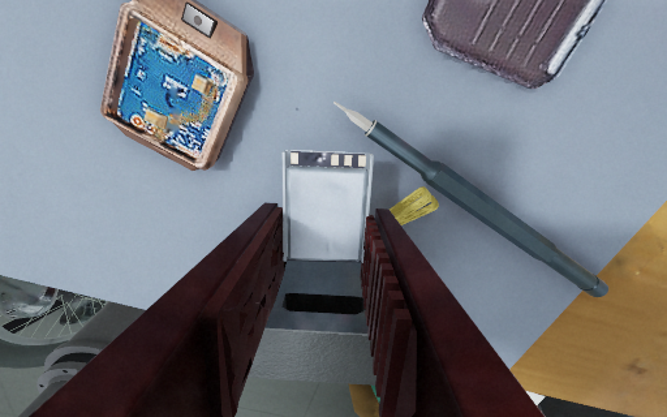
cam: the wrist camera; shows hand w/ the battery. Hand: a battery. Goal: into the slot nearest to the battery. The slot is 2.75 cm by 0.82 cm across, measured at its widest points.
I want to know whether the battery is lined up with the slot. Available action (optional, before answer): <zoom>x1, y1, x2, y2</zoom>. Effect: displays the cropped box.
<zoom>210, 110, 470, 370</zoom>
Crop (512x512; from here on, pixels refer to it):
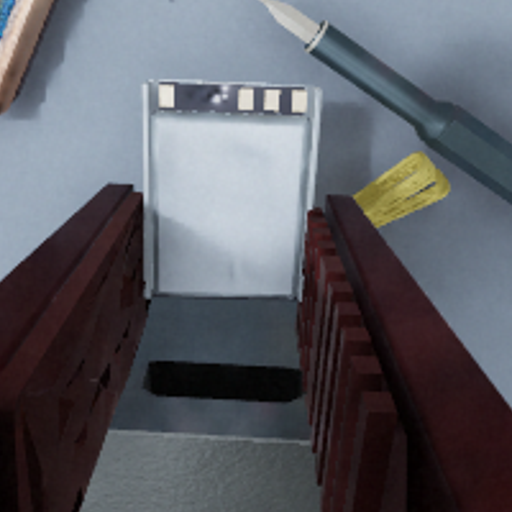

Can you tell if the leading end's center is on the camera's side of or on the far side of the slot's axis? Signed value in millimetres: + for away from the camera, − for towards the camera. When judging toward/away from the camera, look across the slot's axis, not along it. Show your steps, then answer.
Leading end at (225, 297), slot at (223, 381)
Gap along the axis ≈ 21.0 mm
Pushed straight in, it lands at (222, 402)
Its miss has a component of 21.9 px towards the camera
Scale that way ≈ 4.54 px/mm
Offset = 21.9 / 4.54 = 4.8 mm
So: -4.8

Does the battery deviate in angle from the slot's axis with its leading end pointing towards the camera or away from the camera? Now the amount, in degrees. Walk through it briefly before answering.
If it were straight, the battery would be seen about 54° from end-on
It's seen about 63° from end-on
Its tail end leans 63 - 54 = 9° away from the camera, so its leading end points towards the camera
So: Towards, 9 degrees
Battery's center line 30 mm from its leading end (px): (232, 91)
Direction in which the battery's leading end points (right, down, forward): [-0.04, 0.96, 0.28]
